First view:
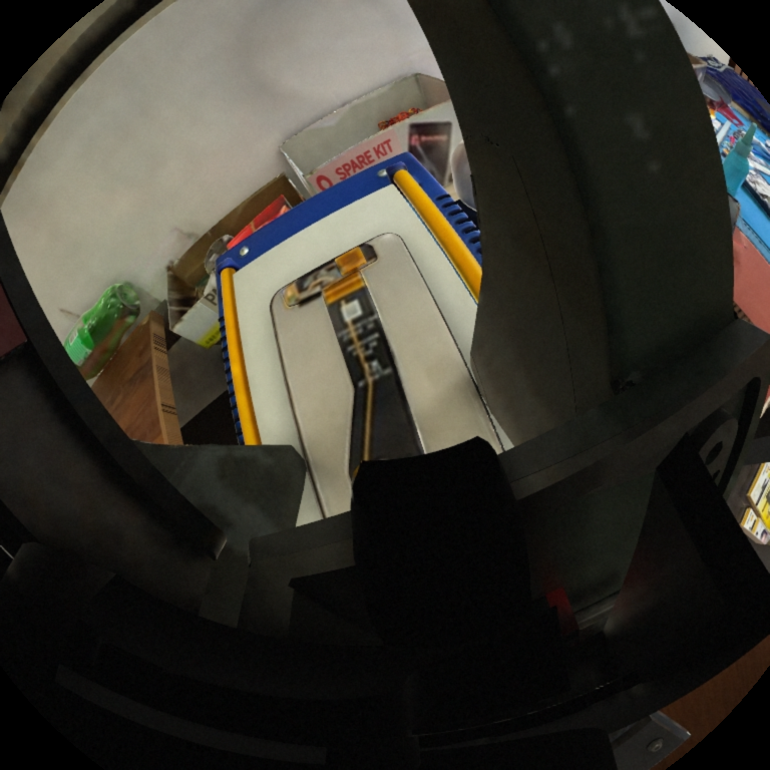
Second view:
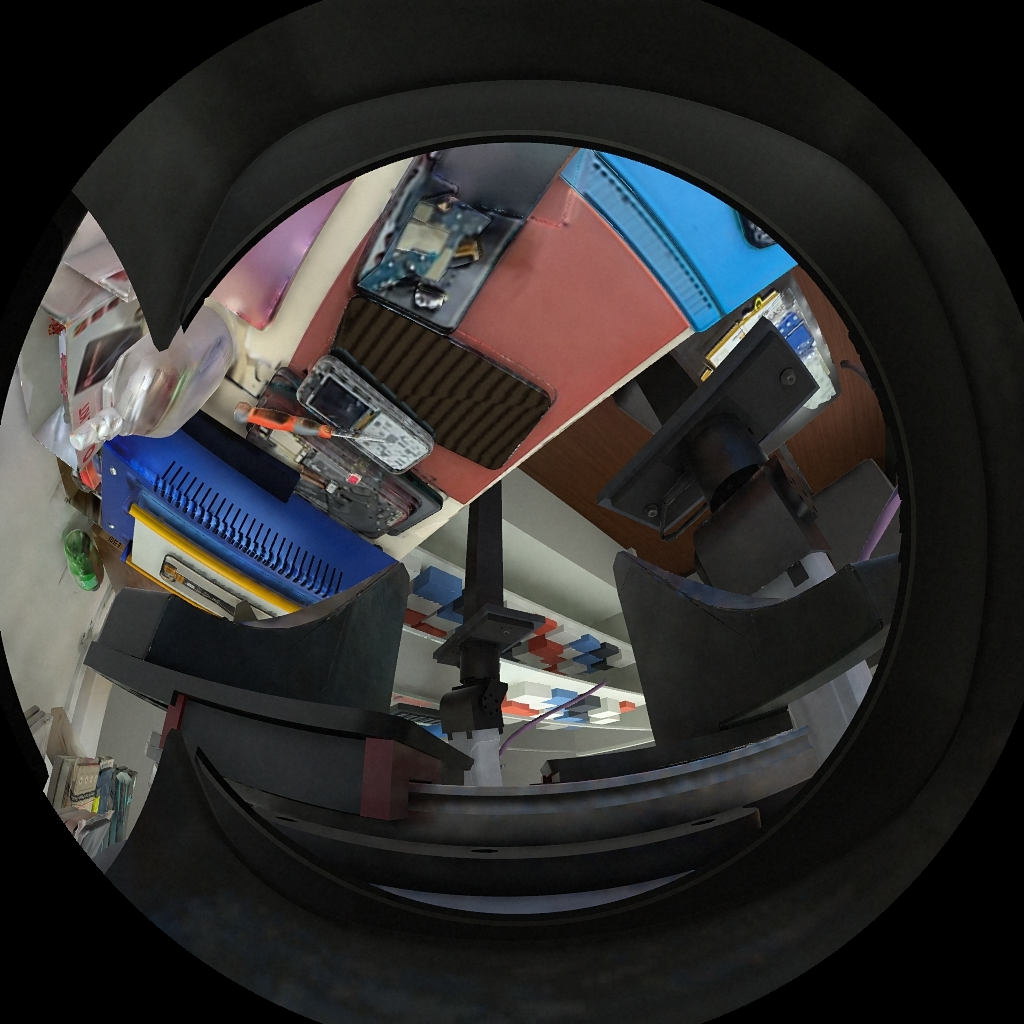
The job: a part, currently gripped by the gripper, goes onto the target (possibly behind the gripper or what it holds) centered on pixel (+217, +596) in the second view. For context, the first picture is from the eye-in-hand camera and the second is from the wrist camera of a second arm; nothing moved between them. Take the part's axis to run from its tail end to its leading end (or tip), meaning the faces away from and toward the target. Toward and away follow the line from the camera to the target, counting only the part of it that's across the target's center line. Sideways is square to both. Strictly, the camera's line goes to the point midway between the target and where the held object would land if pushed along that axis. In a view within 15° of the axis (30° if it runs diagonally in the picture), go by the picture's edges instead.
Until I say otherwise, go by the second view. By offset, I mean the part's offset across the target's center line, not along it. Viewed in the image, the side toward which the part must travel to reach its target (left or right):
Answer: Left
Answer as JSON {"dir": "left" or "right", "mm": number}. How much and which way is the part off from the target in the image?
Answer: {"dir": "right", "mm": 15}
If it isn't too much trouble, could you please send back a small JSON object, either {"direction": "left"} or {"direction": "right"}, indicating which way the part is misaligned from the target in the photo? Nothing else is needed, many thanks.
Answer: {"direction": "right"}
